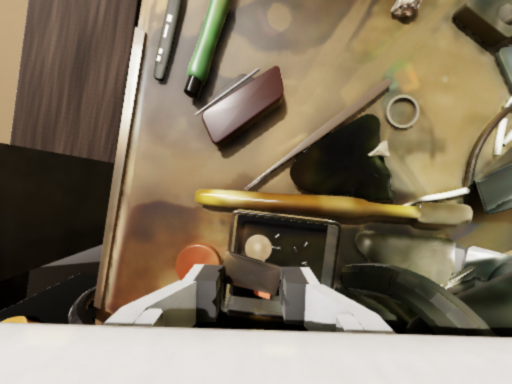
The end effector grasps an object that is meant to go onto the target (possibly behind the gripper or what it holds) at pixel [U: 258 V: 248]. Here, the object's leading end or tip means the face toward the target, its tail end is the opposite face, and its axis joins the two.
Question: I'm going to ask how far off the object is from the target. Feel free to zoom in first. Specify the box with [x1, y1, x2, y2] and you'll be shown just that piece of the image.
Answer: [190, 210, 290, 310]
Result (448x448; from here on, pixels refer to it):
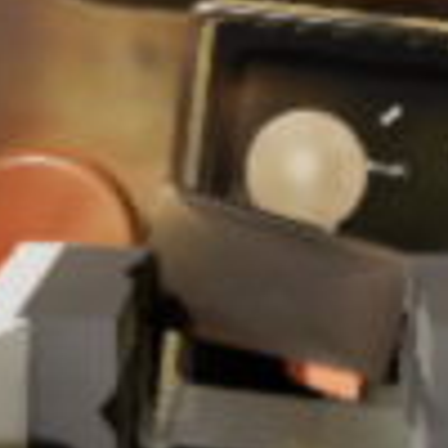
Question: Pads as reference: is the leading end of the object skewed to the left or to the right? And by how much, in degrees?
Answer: Can't tell exactly from this view: somewhere between 12° left and 49° right. A closer look or another angle would help.
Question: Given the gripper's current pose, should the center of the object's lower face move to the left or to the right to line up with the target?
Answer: Right
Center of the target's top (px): [306, 172]
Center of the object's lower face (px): [277, 277]
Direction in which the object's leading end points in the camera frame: [0.00, -0.04, 1.00]
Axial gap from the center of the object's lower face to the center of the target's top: 33.4 mm
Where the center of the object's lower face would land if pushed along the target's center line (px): [283, 171]
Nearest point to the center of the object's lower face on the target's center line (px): [309, 279]
